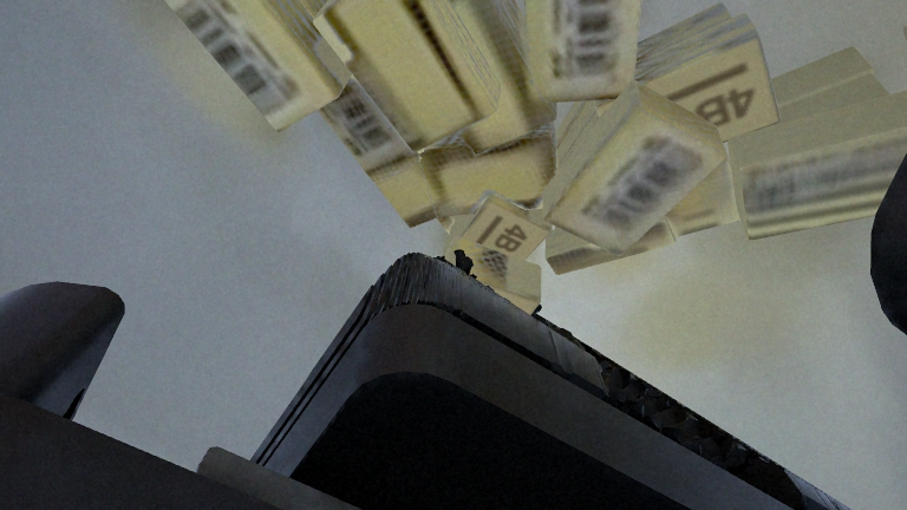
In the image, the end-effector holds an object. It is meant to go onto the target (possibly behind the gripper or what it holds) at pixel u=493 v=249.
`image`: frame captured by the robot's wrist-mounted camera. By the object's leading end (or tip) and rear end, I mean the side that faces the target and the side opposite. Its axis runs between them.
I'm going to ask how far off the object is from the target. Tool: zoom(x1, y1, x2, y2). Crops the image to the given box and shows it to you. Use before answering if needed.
zoom(400, 160, 630, 390)
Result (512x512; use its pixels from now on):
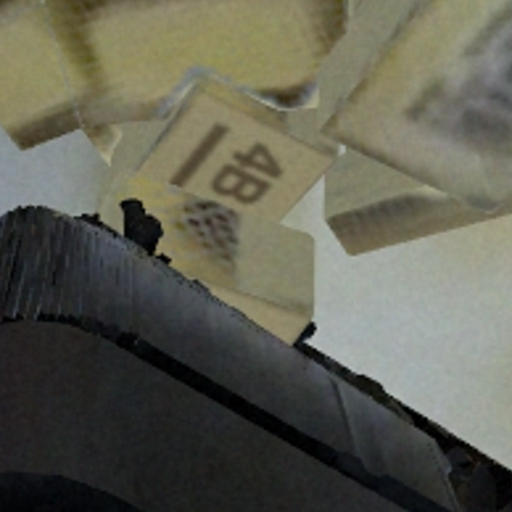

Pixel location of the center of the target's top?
(208, 199)

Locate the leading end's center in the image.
(162, 294)

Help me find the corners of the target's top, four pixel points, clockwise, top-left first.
(199, 86), (344, 159), (216, 295), (85, 236)

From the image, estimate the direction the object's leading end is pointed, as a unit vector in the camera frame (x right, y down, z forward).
[0.13, -0.70, 0.71]

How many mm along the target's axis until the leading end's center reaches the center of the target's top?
15.5 mm

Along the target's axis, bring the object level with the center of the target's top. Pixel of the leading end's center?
(177, 194)

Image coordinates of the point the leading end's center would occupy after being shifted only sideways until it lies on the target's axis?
(195, 300)

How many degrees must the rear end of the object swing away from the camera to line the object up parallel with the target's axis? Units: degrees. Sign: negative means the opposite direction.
0.4

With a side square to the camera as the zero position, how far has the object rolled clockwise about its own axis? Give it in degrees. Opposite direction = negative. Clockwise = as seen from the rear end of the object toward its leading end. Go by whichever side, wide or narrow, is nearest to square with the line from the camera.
16.4

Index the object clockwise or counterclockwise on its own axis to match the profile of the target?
Clockwise

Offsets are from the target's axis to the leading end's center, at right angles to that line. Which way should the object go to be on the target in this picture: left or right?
right

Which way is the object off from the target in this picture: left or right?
left
